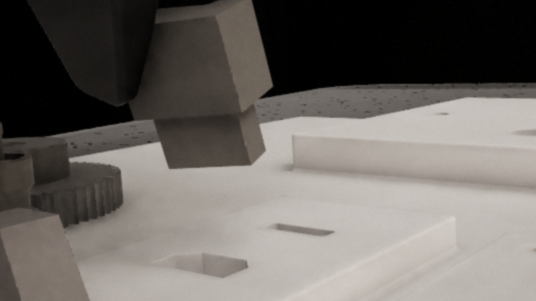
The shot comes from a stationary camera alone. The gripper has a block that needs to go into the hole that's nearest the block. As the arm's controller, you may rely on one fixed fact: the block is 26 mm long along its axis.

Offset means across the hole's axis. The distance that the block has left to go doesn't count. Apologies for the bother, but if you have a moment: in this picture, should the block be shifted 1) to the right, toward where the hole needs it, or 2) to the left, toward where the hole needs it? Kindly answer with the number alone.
2

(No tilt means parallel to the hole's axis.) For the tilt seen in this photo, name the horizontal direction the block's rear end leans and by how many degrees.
Left, 12°

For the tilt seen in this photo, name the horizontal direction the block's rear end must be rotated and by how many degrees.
Right, 12°

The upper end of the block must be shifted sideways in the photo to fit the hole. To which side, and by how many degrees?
Right, 12°

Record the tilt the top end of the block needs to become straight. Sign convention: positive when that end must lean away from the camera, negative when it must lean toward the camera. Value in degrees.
12°

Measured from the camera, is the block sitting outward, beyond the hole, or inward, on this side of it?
Inward
